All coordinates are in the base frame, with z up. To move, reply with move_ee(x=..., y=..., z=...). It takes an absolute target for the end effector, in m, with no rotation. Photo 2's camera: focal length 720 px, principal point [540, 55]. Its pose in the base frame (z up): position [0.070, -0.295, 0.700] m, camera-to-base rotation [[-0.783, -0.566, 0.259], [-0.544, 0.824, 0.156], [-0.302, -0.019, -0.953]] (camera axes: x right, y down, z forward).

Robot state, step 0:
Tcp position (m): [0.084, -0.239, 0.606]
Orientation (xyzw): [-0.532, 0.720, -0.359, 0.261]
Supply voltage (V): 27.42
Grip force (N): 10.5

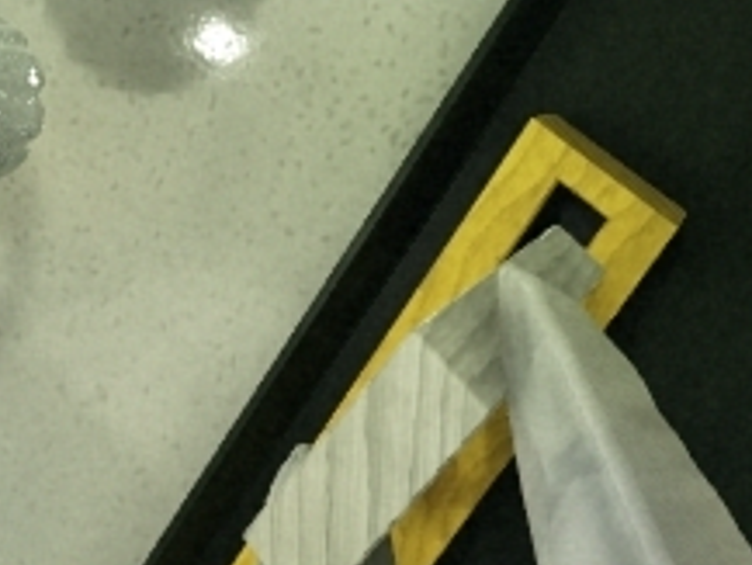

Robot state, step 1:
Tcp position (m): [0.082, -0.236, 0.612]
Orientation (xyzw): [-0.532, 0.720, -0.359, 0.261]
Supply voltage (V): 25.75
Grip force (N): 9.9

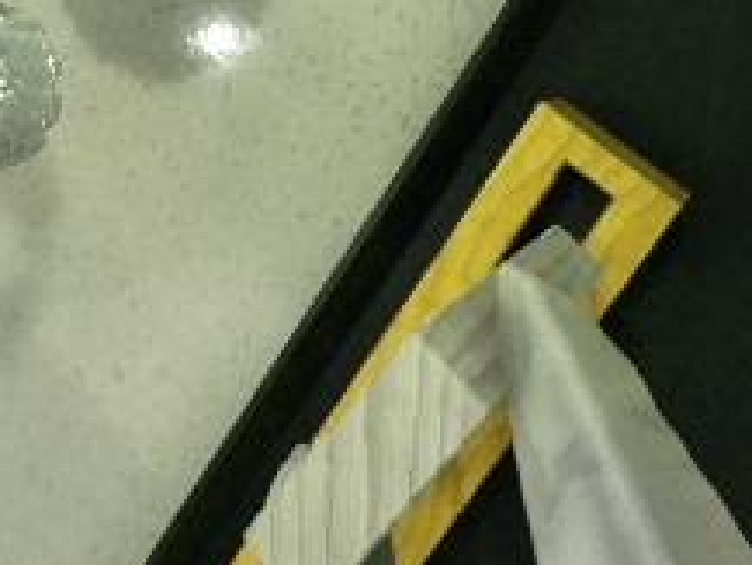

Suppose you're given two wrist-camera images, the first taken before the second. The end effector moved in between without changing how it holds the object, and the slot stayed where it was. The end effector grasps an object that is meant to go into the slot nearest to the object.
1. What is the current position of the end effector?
[0.082, -0.236, 0.612]
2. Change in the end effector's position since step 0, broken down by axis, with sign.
[-0.002, 0.003, 0.006]
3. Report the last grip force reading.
9.9 N
